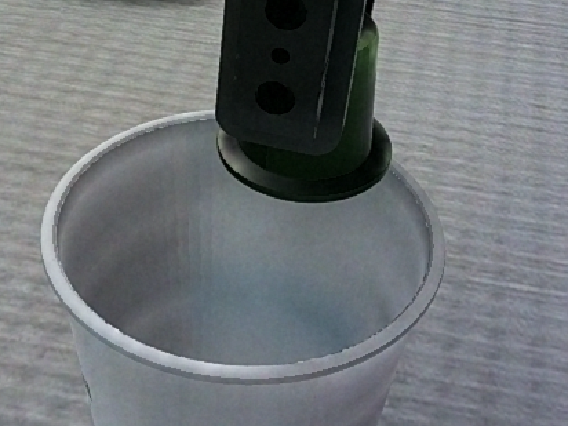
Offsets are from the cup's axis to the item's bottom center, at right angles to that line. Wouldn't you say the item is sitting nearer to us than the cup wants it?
No
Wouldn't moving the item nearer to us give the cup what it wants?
Yes
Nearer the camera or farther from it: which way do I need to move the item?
Nearer the camera.
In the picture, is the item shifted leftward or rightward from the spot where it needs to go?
It's shifted rightward.
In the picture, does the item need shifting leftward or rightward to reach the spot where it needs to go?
It needs shifting leftward.
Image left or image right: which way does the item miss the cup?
Image right
